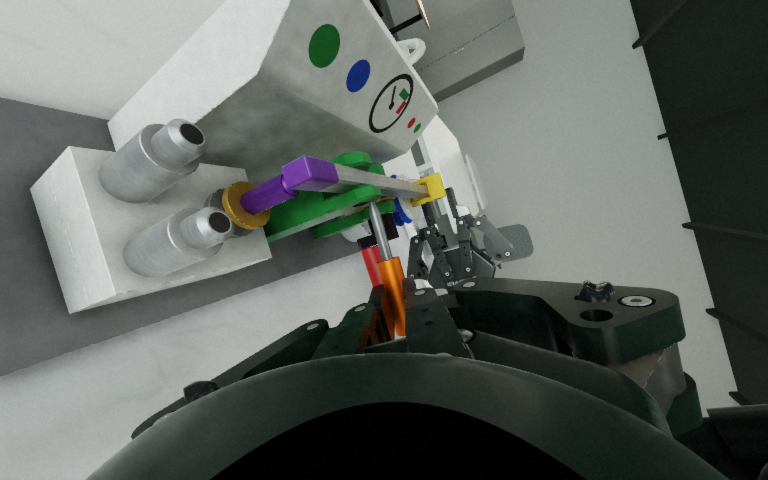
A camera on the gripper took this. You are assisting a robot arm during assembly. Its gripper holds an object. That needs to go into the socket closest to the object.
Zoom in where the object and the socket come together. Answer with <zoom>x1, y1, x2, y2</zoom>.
<zoom>310, 160, 410, 260</zoom>
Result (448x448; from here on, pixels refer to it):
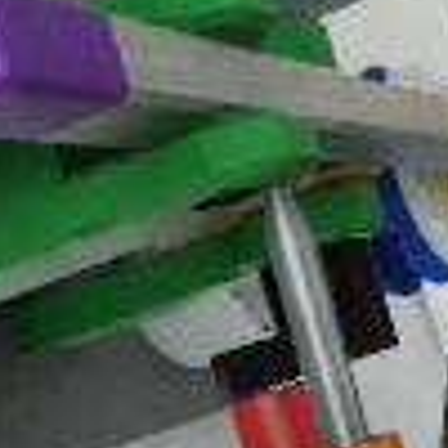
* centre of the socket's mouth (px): [228, 198]
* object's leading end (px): [275, 191]
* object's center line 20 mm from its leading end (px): [319, 345]
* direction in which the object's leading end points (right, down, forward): [-0.27, -0.96, -0.01]
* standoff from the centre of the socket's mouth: 1.2 mm
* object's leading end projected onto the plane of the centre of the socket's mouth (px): [273, 181]
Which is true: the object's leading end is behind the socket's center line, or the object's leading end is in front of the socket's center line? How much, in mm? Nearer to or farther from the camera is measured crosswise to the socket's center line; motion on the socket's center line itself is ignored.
Can't tell exactly from this view: probably between 16.0 mm in front and 0.0 mm. I'd look again from closer, or from another side.
